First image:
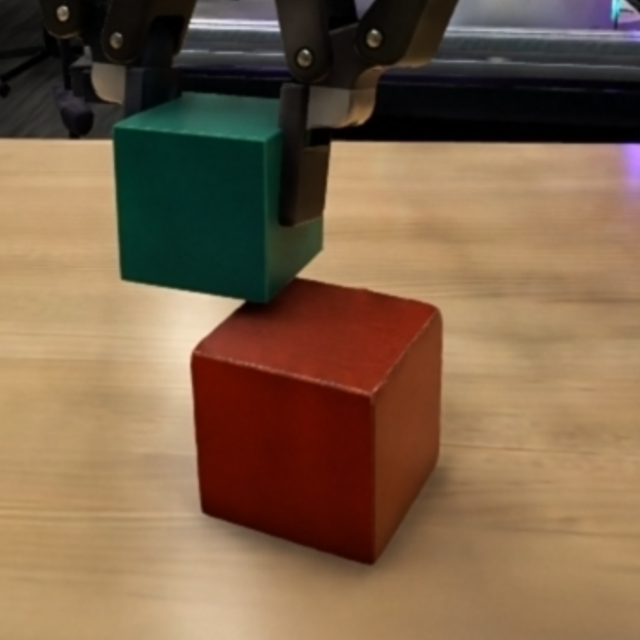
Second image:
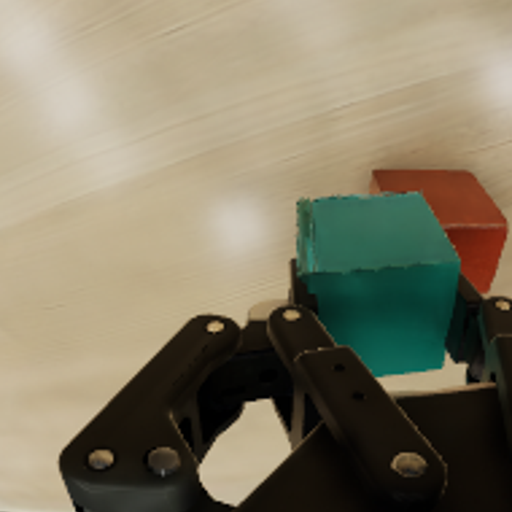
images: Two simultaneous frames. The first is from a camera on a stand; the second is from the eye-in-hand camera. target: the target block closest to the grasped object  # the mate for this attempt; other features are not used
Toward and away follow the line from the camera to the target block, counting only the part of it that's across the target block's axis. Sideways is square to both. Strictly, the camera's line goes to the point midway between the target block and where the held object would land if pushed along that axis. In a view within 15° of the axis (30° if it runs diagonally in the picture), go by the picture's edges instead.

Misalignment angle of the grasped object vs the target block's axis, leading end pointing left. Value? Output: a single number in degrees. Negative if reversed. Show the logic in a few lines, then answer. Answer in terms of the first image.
Leading end at (225, 265)
30 mm back along its center line: (223, 164)
If it were straight, that would be at (220, 167)
The difference has a component of 3.4 px right
At about 3.6 px/mm, that's 3.4 / 3.6 = 0.9 mm
Its rear end leans asin(0.9 / 30) = 2° that way, so its leading end points left
Answer: 2
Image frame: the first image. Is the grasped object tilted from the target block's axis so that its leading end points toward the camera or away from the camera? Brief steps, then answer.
If it were straight, the grasped object would be seen about 65° from end-on
It's seen about 69° from end-on
Its rear end leans 69 - 65 = 4° away from the camera, so its leading end points toward the camera
Answer: Toward
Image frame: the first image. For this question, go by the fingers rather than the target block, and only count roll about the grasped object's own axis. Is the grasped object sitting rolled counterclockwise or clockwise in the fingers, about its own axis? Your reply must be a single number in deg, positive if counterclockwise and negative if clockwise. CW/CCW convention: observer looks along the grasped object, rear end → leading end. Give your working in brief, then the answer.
Across its leading end, its midline runs from (155, 254) to (298, 276)
Square in the fingers, that would run from (158, 252) to (295, 278)
So it's rolled about 5° counterclockwise
Answer: 5
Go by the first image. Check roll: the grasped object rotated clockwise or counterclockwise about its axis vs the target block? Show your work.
Across its leading end, its midline runs from (155, 254) to (298, 276)
Matched to the target block, that would run from (158, 252) to (295, 278)
So it's rolled about 5° counterclockwise
Answer: Counterclockwise
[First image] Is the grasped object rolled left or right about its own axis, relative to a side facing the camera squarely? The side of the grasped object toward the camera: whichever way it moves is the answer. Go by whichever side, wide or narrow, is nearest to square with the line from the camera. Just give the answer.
Left
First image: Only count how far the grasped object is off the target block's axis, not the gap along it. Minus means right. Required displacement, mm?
-25.4 mm
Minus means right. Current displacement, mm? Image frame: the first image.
25.4 mm
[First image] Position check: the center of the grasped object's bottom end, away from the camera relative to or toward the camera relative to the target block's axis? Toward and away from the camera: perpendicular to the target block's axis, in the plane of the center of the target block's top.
Away
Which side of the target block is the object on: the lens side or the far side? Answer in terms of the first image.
the far side
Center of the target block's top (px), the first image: (320, 325)
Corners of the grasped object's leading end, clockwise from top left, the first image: (117, 282), (188, 230), (325, 249), (268, 306)
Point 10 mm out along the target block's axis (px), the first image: (319, 291)
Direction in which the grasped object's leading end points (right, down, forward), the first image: [0.01, 0.95, 0.31]
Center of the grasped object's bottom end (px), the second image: (360, 247)
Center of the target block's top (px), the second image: (443, 275)
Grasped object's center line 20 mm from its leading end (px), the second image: (369, 277)
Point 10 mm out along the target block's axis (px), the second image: (449, 291)
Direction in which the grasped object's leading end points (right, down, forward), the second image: [-0.02, -0.42, 0.91]
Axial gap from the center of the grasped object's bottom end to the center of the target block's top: 3.1 mm
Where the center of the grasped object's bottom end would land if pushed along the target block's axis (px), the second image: (359, 243)
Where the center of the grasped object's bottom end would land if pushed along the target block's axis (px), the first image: (225, 275)
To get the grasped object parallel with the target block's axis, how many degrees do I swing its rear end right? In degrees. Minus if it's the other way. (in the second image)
-2
